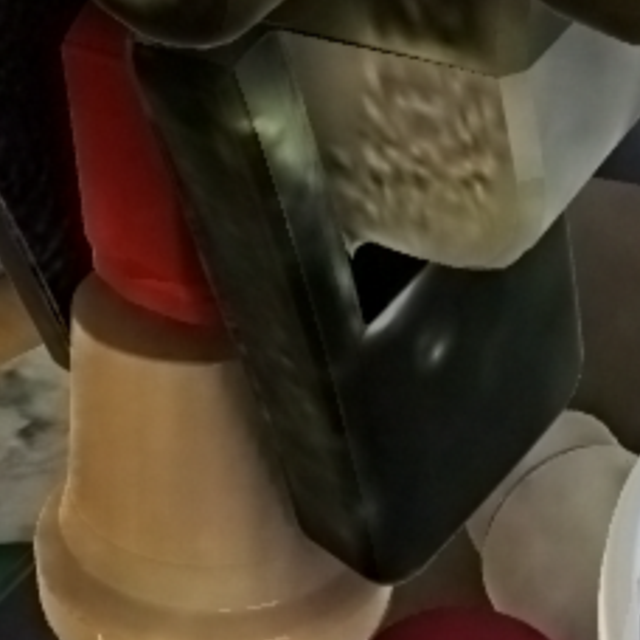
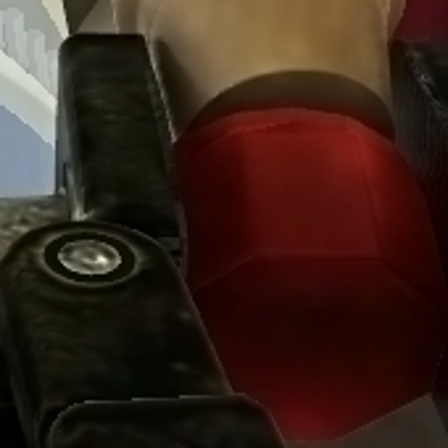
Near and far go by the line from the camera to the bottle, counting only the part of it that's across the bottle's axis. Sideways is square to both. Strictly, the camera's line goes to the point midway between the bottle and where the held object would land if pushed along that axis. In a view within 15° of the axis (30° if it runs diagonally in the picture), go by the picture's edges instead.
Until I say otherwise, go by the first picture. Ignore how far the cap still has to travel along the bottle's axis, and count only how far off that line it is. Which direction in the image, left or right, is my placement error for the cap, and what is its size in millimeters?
Right, 4.4 mm
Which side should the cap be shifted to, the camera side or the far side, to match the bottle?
The camera side, 2.8 mm.
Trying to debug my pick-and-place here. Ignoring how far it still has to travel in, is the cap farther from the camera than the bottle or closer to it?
Farther
